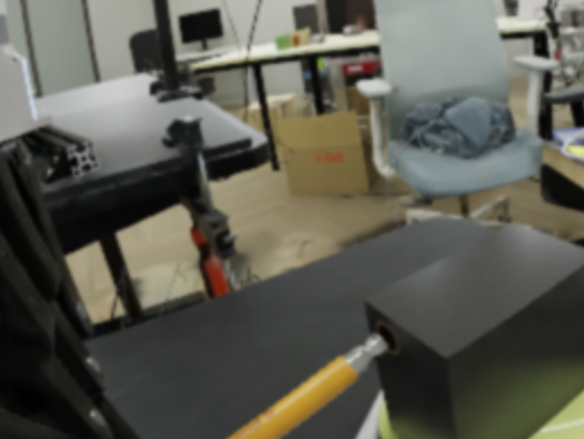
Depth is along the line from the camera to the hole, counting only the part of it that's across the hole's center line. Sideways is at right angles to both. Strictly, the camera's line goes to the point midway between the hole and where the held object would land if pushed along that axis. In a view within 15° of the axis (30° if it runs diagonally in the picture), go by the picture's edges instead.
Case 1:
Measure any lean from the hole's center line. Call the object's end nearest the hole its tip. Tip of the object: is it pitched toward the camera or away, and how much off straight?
Toward, 15°
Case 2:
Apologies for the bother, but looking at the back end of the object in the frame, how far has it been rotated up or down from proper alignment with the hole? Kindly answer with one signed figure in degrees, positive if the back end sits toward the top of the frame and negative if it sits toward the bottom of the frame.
-10°
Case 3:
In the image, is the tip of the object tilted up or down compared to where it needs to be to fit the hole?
up
